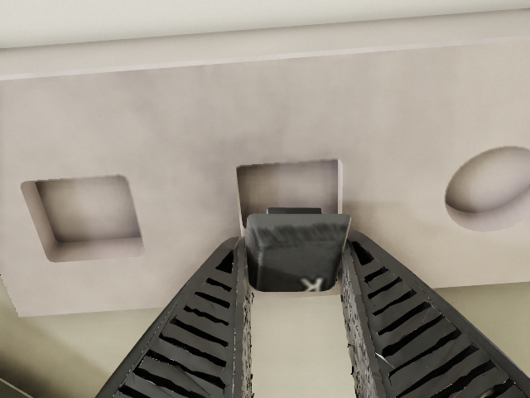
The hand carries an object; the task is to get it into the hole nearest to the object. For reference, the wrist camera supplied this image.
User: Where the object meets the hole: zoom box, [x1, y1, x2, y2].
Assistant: [180, 130, 380, 330]
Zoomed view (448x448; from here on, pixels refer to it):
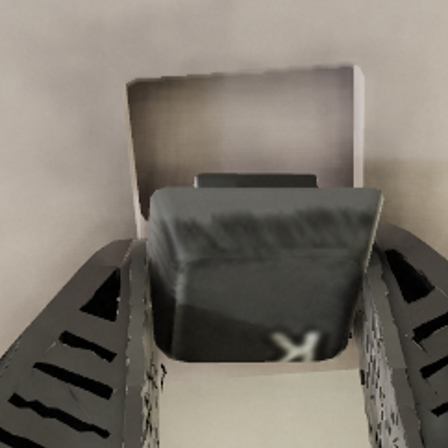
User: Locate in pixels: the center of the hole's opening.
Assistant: [247, 170]
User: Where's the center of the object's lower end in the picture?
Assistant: [250, 216]
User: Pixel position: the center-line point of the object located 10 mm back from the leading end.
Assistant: [263, 310]
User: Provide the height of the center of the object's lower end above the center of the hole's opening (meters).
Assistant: 0.004 m
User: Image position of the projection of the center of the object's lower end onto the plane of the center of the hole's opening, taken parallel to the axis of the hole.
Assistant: [247, 188]
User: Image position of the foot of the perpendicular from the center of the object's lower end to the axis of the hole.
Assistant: [250, 197]
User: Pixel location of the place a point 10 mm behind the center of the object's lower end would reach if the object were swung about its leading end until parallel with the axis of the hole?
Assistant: [259, 296]
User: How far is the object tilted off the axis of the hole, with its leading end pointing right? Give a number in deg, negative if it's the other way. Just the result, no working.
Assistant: -1
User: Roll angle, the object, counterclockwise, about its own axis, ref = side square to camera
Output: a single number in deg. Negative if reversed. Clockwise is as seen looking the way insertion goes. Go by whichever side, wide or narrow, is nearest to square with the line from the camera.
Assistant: -11
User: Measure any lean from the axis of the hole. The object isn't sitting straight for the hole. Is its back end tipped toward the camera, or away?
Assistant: Away
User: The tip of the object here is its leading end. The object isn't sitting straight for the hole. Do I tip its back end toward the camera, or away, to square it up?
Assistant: Toward
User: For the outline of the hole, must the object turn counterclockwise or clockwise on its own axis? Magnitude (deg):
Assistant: counterclockwise, 8°
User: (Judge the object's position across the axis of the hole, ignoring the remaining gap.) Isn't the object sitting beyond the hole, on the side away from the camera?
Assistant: Yes
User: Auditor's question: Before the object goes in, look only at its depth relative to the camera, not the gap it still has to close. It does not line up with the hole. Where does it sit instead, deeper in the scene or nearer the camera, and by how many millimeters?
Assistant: Deeper in the scene, 2 mm
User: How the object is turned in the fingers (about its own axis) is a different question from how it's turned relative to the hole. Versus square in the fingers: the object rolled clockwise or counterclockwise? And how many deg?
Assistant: clockwise, 8°
